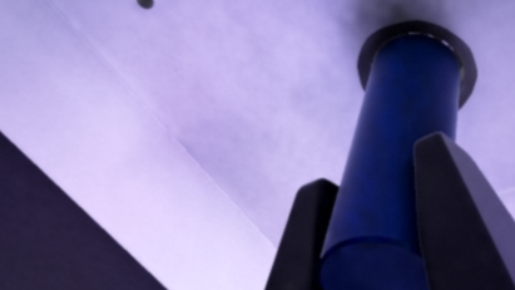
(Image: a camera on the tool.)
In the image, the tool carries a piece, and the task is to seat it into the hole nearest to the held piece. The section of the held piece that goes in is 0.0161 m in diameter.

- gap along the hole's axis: 0 mm
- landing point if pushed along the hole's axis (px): [416, 70]
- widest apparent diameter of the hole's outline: 93 px
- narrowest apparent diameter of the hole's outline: 77 px

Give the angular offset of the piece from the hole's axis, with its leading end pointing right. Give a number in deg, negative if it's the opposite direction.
-1
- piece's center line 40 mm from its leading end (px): [390, 229]
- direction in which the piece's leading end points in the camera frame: [0.17, -0.56, 0.81]

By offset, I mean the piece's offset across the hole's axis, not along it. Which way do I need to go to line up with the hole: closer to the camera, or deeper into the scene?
Deeper into the scene.

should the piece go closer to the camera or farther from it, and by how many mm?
farther from the camera, 1 mm
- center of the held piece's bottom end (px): [416, 70]
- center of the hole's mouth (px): [417, 73]
